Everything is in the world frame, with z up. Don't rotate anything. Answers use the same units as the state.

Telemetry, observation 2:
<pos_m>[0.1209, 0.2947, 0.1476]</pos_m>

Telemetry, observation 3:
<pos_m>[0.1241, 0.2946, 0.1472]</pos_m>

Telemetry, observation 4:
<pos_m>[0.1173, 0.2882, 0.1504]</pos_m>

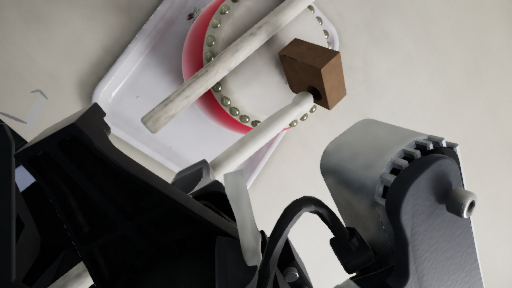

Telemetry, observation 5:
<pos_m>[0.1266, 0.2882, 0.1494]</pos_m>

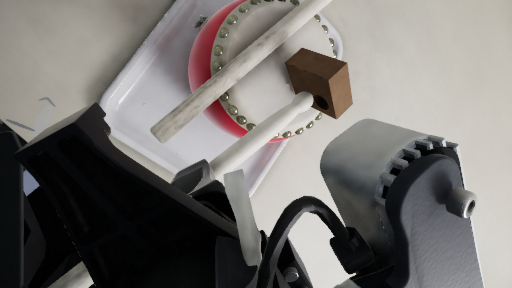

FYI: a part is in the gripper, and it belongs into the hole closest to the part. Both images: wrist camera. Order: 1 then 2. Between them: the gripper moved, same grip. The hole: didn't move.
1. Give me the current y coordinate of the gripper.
0.2882
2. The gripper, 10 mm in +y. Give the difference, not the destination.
[0.0000, 0.0100, 0.0000]
